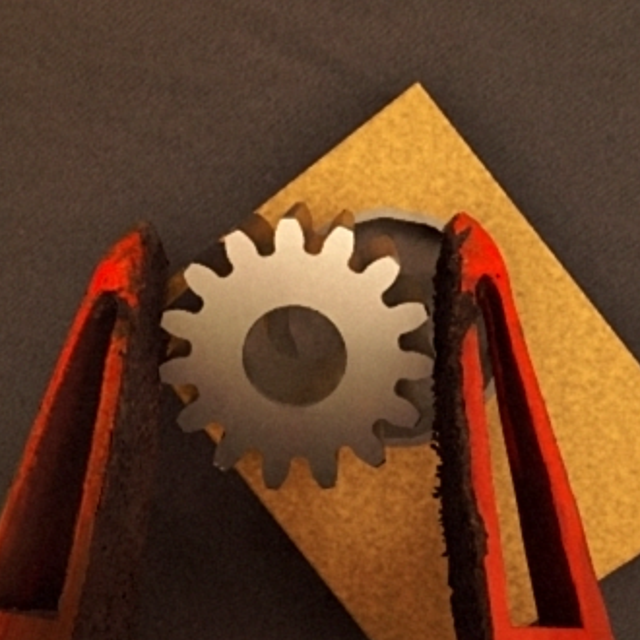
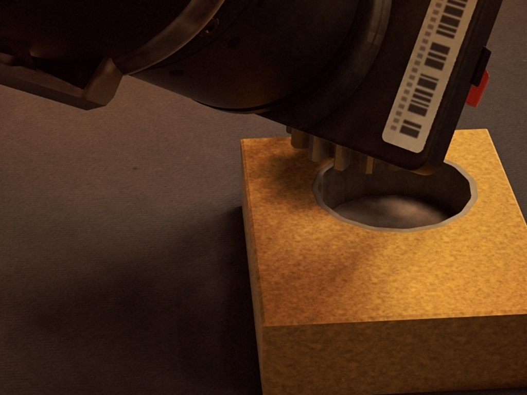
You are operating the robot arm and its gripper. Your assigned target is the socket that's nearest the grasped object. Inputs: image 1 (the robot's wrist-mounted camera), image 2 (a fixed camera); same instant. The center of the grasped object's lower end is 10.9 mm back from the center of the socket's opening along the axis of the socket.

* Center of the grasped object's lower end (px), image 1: (305,318)
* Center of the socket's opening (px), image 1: (387,329)
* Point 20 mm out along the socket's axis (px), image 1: (383,358)
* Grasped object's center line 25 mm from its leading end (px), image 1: (294,356)
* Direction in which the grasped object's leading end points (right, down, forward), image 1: [0.06, -0.09, 0.99]
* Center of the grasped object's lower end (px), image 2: (359,135)
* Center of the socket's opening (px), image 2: (394,188)
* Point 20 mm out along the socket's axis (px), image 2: (397,126)
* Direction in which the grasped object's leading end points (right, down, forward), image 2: [-0.05, 0.84, 0.54]
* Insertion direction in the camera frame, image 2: [0.01, 0.86, 0.51]
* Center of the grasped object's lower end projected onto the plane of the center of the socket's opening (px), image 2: (358,168)
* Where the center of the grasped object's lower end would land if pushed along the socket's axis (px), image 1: (312,306)
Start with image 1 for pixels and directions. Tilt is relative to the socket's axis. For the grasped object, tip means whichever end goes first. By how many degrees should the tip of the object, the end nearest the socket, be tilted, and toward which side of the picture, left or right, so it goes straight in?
4° to the right
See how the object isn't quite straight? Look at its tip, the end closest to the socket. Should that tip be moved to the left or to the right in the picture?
Right
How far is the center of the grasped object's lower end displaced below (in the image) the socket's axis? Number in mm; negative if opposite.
-4.2
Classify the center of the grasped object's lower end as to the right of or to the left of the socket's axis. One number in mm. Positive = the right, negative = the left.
-14.5
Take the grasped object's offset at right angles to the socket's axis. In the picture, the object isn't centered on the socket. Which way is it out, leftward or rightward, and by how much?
Leftward, 14.5 mm
